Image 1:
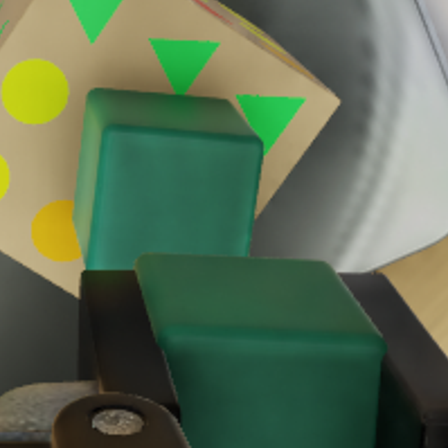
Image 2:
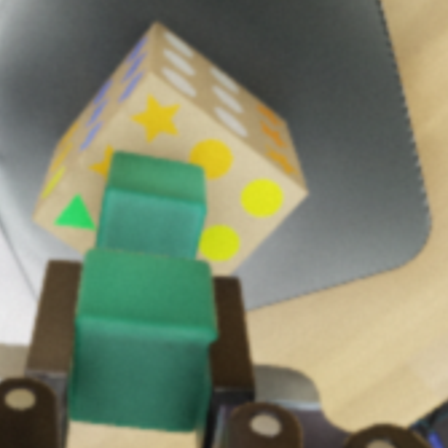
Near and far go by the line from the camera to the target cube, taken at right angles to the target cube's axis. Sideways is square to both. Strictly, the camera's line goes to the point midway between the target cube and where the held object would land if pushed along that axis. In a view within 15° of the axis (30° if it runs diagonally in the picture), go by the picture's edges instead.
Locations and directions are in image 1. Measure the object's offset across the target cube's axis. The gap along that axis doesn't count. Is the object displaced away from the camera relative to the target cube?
Yes

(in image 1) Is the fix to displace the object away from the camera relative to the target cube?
No

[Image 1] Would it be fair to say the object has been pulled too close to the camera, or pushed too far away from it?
pushed

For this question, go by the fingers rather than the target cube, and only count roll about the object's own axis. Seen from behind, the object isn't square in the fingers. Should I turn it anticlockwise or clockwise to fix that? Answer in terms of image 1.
anticlockwise

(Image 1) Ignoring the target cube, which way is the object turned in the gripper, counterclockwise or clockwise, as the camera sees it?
It's turned clockwise in the gripper.

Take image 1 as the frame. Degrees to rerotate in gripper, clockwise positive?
-2°

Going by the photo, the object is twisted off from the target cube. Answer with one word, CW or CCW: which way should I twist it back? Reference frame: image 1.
CW

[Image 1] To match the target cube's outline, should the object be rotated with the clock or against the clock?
with

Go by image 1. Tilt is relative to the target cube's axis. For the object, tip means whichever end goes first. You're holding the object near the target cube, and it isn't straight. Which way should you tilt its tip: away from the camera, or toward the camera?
toward

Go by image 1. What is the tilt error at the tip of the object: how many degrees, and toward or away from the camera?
2° away from the camera
